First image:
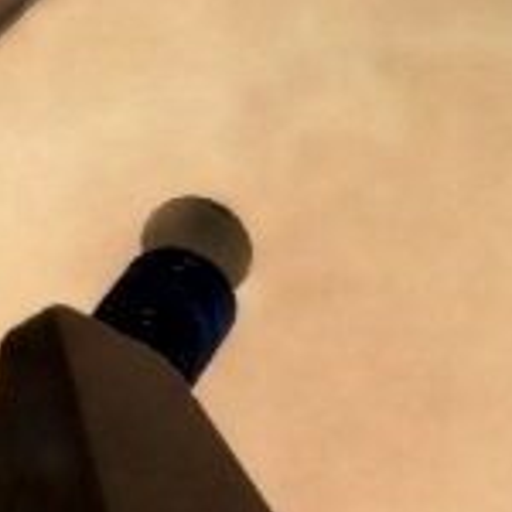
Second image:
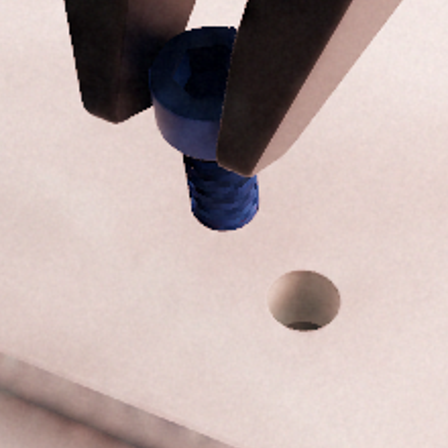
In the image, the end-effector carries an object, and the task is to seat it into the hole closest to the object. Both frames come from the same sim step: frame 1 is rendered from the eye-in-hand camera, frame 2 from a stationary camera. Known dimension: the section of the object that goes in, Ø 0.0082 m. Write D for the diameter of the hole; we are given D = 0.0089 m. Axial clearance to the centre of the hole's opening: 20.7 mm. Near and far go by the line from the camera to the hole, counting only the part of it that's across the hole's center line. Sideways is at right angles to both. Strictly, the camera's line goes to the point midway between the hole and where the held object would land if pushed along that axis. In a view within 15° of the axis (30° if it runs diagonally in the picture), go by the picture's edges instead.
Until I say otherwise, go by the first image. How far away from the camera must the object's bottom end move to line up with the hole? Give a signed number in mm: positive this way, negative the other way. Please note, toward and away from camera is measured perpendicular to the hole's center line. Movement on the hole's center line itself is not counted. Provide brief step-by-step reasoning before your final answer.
The first image: leading end at [179, 298], hole at [196, 248]
The second image: leading end at [225, 204], hole at [303, 299]
Let g be the gap along the axis, d the offset away from the first image's camera, and s the offset to the right in the first image
s ≈ 0.8 mm
In the first image it looks 3.5 mm out along the axis: 0.53 g + 0.85 d = 3.5
In the second image it looks -8.9 mm across the axis (right is positive): 1.0 d + 0.05 s = -8.9
Solving: g = 20.9 mm, d = -8.9 mm
Answer: 8.9

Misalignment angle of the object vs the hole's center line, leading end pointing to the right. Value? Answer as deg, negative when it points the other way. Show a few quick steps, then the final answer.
Leading end at [179, 298]
10 mm back along its center line: [128, 369]
If it were straight, that would be at [135, 373]
The difference has a component of 8.1 px to the left
At about 15.72 px/mm, that's 8.1 / 15.72 = 0.5 mm
Its tail end leans asin(0.5 / 10) = 3° that way, so its leading end points to the right
Answer: 3

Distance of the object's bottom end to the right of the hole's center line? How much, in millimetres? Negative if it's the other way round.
0.8

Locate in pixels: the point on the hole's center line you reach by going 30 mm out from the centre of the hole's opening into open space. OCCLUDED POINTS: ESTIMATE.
[72, 454]

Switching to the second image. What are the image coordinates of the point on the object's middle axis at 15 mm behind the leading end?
[218, 138]

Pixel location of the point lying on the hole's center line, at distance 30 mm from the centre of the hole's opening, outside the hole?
[301, 169]

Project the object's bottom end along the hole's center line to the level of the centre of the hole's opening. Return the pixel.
[232, 290]

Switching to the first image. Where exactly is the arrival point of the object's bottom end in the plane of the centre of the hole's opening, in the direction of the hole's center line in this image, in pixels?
[256, 168]

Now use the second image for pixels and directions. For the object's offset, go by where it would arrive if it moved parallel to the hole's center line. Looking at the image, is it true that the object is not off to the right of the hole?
Yes

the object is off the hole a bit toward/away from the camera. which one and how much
away, 1.7 mm
